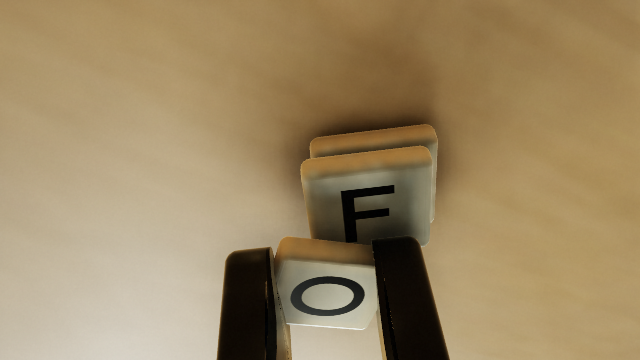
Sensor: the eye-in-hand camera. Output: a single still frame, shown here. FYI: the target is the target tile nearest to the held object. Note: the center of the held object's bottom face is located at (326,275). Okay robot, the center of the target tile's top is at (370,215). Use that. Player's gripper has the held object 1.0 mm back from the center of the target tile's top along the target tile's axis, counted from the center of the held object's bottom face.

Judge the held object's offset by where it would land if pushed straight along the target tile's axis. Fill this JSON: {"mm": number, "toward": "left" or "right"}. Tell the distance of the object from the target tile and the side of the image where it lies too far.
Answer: {"mm": 8, "toward": "left"}
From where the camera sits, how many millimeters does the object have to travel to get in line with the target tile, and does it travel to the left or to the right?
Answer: 8 mm, to the right
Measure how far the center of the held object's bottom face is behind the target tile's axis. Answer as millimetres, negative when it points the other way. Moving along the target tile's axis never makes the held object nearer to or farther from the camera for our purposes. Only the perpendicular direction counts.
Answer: 12
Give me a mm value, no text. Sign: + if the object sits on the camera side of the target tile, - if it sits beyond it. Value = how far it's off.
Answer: -12
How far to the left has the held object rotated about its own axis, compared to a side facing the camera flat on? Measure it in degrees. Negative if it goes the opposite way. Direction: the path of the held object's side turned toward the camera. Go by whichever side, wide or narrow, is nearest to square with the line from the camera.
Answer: -18
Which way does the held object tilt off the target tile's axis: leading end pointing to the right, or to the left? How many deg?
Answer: 0°
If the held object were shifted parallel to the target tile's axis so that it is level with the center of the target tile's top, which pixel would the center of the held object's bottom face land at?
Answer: (325,271)
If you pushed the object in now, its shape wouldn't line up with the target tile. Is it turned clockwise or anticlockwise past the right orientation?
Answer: It's turned clockwise past it.
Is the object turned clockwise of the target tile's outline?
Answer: Yes.
